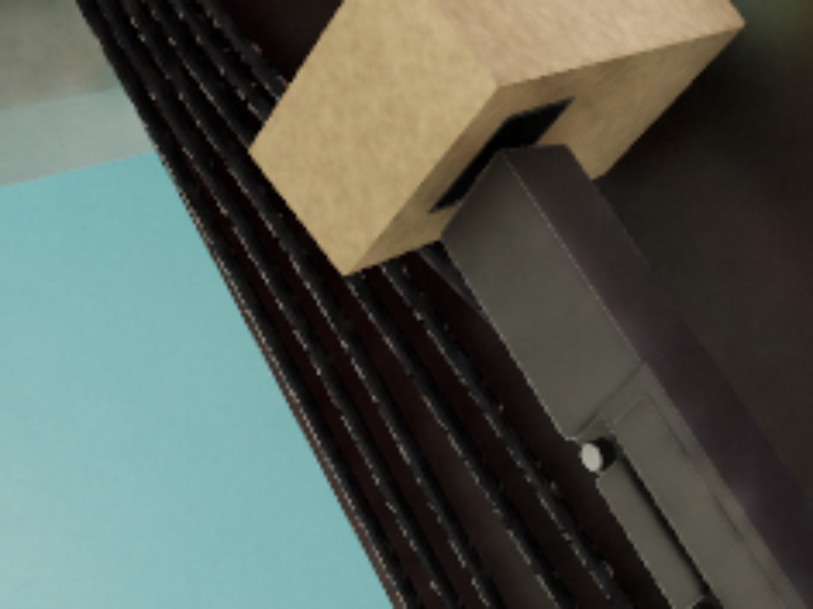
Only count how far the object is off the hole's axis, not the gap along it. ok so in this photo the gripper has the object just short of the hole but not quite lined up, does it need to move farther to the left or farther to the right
farther to the right
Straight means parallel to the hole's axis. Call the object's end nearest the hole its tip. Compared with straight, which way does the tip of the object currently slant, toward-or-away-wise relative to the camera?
Away from the camera
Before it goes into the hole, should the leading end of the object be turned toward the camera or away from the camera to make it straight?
toward
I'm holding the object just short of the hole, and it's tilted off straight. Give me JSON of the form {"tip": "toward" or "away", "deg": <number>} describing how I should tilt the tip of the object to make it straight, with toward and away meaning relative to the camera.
{"tip": "toward", "deg": 11}
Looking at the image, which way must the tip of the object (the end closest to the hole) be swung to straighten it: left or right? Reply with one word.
left
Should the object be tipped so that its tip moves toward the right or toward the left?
Its tip should move toward the left.
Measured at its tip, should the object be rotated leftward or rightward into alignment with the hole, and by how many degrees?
Leftward, 4°
